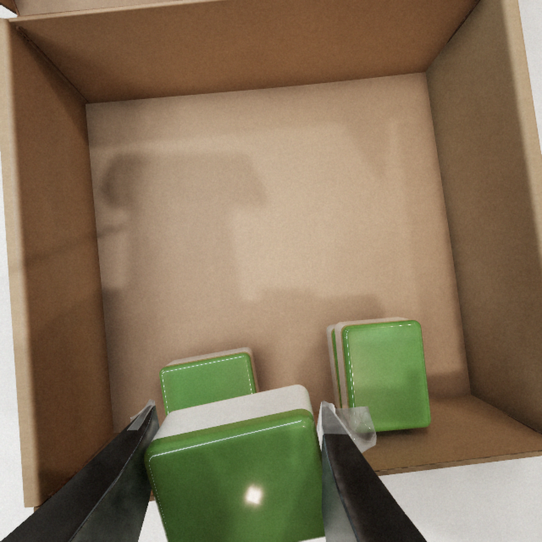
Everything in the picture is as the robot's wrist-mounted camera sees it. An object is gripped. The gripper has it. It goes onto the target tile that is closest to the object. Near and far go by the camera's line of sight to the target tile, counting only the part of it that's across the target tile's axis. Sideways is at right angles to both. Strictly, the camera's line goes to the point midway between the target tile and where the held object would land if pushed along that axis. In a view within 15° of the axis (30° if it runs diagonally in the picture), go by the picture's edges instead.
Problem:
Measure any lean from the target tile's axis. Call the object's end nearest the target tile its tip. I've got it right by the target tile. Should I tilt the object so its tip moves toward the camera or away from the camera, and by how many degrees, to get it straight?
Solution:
Tip away from the camera, 9°
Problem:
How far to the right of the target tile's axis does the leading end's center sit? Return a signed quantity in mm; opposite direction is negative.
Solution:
+19.6
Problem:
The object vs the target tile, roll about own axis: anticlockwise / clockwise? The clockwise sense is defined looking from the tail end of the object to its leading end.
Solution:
anticlockwise
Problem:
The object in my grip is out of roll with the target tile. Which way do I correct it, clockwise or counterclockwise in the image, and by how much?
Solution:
Clockwise, by 3°.
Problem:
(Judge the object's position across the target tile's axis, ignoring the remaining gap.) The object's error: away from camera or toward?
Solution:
Toward the camera.
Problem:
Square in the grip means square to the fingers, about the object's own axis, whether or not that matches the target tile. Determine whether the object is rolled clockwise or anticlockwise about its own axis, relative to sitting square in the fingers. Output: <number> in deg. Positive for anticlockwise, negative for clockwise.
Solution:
+13
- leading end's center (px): (247, 444)
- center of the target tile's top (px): (208, 396)
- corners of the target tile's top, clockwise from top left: (157, 369), (248, 353), (260, 422), (168, 439)
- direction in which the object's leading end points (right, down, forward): [0.01, -0.11, 0.99]
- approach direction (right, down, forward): [0.00, 0.05, 1.00]
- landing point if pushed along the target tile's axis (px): (254, 392)
